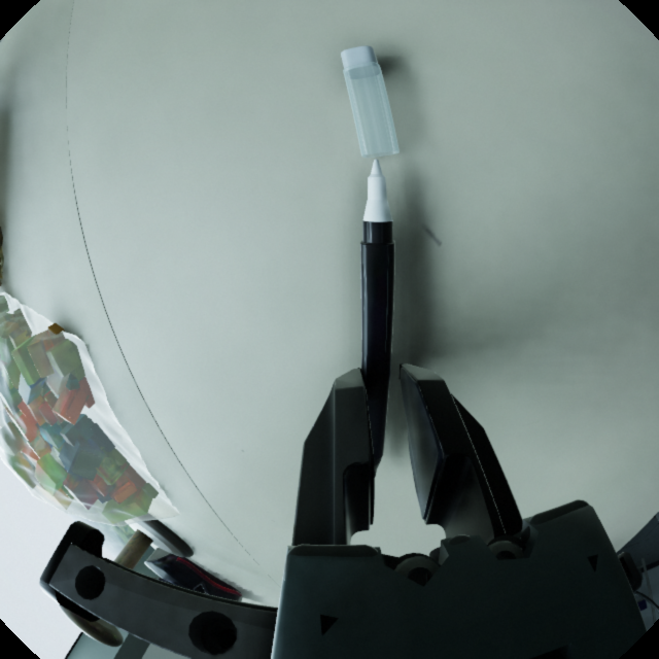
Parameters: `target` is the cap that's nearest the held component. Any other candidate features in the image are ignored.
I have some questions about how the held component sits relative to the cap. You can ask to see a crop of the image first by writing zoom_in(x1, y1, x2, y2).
zoom_in(320, 140, 450, 270)
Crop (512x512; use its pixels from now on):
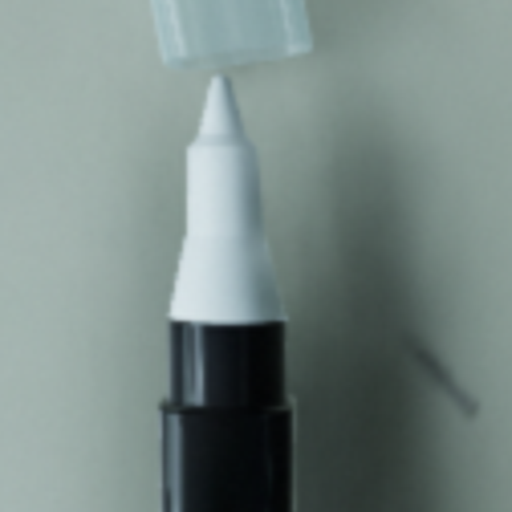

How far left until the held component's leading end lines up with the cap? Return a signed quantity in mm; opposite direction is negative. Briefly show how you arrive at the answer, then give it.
Leading end at (220, 73), cap at (240, 56)
Gap along the axis ≈ 1.4 mm
Pushed straight in, it lands at (216, 54)
Its miss has a component of 22.3 px left
Scale that way ≈ 14.35 px/mm
Offset = 22.3 / 14.35 = 1.6 mm
So: -1.6

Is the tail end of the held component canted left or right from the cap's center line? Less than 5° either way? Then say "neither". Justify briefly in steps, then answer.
Leading end at (220, 73)
20 mm back along its center line: (228, 353)
If it were straight, that would be at (268, 350)
The difference has a component of 40.0 px left
At about 14.13 px/mm, that's 40.0 / 14.13 = 2.8 mm
Its tail end leans asin(2.8 / 20) = 8° that way, so its leading end points right
So: Left

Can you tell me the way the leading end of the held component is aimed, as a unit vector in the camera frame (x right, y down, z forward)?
[-0.05, -0.90, -0.44]
